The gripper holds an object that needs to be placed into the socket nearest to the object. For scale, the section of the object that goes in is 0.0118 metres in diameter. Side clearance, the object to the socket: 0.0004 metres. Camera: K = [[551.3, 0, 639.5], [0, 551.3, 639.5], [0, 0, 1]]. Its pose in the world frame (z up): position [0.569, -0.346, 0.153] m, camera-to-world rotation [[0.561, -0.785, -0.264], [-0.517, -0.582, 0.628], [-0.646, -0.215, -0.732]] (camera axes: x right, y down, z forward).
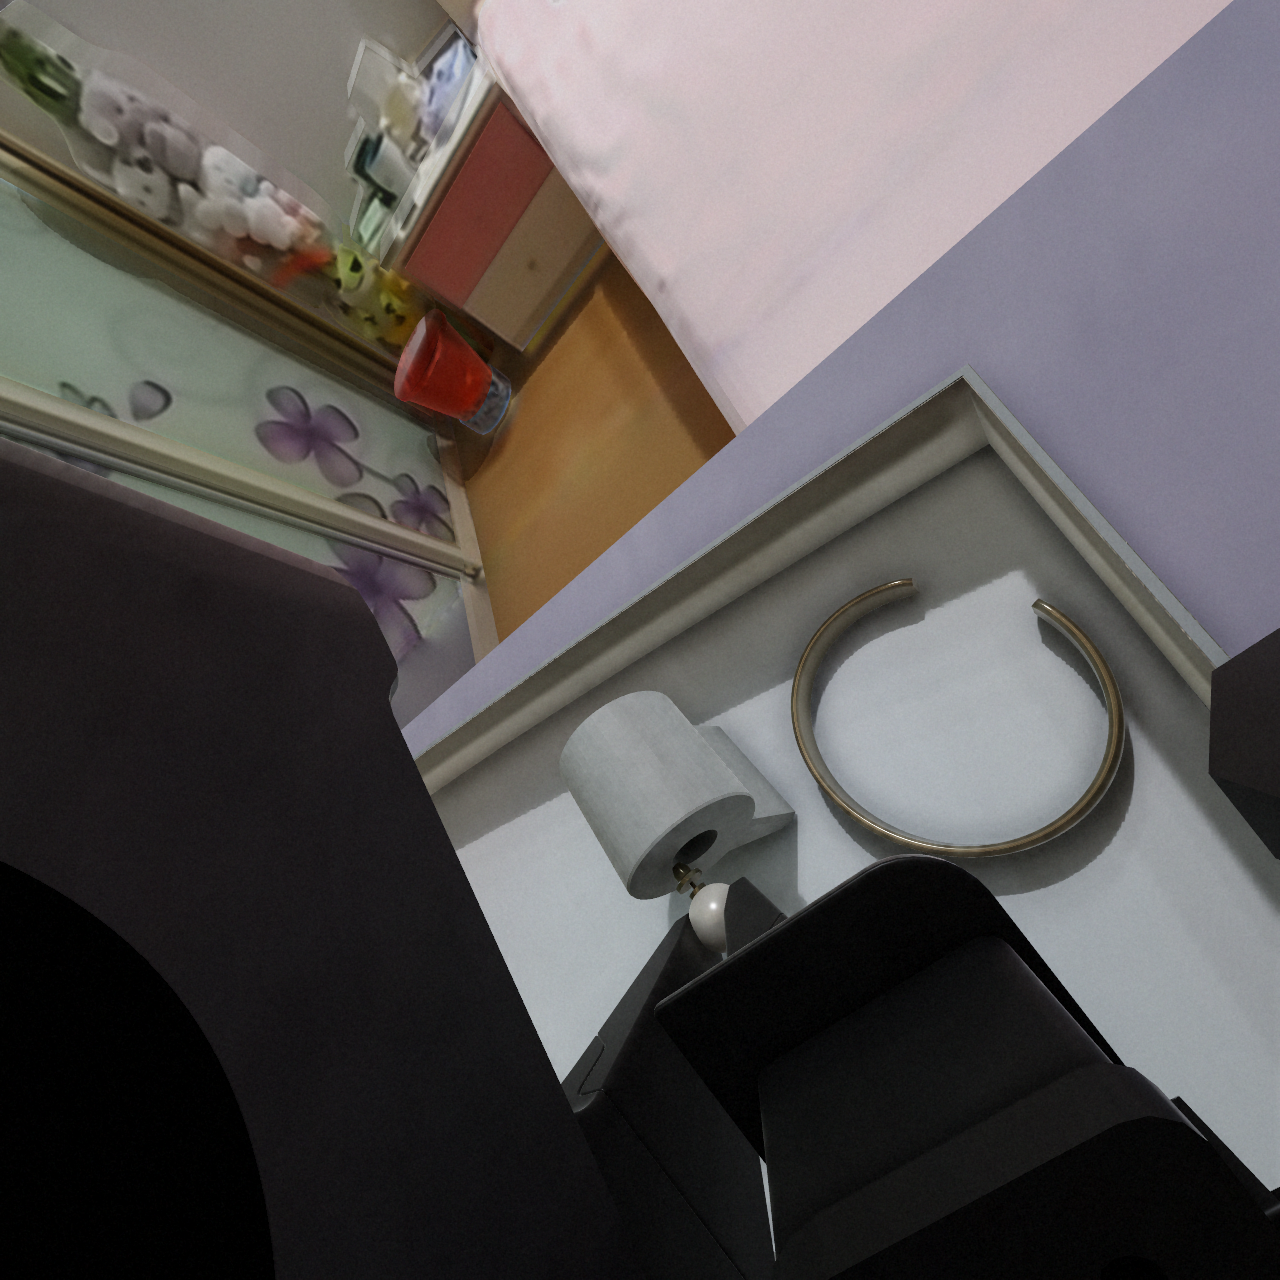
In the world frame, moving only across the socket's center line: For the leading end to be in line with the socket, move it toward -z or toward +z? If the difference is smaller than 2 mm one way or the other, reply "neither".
-z

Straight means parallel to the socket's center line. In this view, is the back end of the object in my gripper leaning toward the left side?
No

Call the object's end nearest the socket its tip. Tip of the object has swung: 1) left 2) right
1

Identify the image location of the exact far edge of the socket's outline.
(700, 856)

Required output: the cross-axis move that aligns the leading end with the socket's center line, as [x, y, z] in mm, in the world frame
[3.3, 0.0, -5.5]

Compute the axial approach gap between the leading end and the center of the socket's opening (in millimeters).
1.3

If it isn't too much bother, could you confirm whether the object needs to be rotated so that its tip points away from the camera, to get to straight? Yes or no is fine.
Yes

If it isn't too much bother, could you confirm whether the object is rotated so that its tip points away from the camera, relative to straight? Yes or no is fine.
No

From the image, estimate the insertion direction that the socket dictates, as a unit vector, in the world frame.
[0.00, 1.00, 0.00]

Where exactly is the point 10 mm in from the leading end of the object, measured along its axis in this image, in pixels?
(706, 901)

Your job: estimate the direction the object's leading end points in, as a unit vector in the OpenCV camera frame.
[-0.63, -0.55, 0.56]

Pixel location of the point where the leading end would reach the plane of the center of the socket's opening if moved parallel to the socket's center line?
(672, 860)

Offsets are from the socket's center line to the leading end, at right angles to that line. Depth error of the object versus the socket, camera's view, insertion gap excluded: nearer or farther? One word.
nearer

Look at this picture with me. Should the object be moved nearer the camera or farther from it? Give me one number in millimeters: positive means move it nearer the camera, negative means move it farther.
-3.0 mm

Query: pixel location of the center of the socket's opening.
(695, 848)

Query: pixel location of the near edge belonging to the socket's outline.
(689, 840)

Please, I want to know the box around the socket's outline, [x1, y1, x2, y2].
[672, 829, 717, 867]

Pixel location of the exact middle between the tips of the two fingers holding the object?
(723, 922)

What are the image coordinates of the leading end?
(675, 865)

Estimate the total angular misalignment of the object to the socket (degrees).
8
